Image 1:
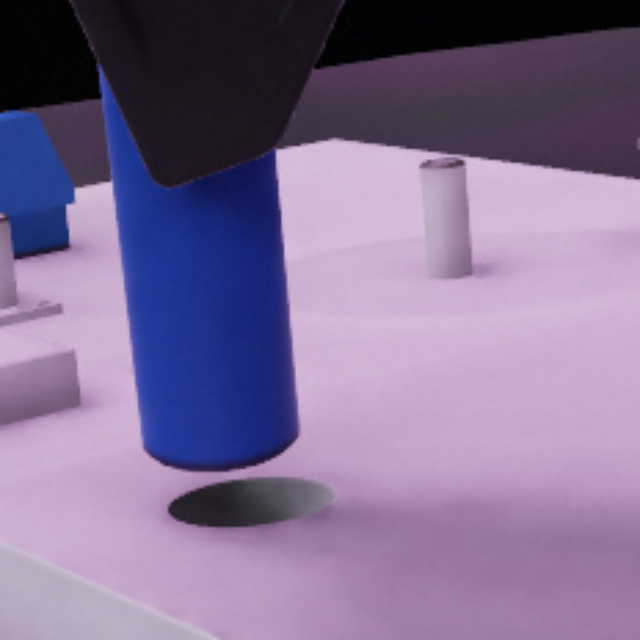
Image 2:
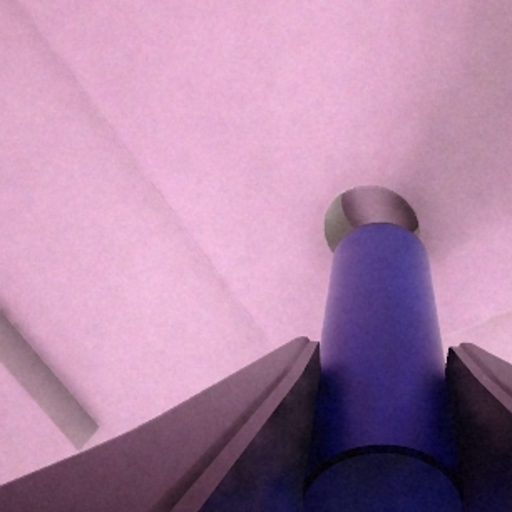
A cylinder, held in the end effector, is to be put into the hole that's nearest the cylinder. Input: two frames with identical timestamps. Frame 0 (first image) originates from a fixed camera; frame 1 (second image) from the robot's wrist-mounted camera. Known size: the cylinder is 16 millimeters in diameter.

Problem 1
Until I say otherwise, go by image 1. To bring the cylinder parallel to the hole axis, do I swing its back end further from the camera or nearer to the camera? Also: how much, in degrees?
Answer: further, 10°

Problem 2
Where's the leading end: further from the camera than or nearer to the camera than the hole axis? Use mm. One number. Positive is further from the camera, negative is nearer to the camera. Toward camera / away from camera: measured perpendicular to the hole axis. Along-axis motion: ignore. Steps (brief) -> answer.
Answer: Image 1: leading end at (221, 439), hole at (251, 499)
Image 2: leading end at (380, 264), hole at (371, 231)
Let g be the gap along the axis, d the offset away from image 1's camera, and s the offset to the right in image 1
s ≈ -2.5 mm
In image 1 it looks 6.3 mm out along the axis: 0.96 g + 0.29 d = 6.3
In image 2 it looks 3.6 mm across the axis (right is positive): -0.93 d - 0.37 s = 3.6
Solving: g = 7.4 mm, d = -2.9 mm
Answer: -2.9
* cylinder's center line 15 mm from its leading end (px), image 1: (207, 301)
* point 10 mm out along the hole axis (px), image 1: (242, 405)
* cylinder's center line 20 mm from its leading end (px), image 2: (381, 334)
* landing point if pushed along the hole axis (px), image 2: (387, 245)
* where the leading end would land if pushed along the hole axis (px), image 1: (228, 510)
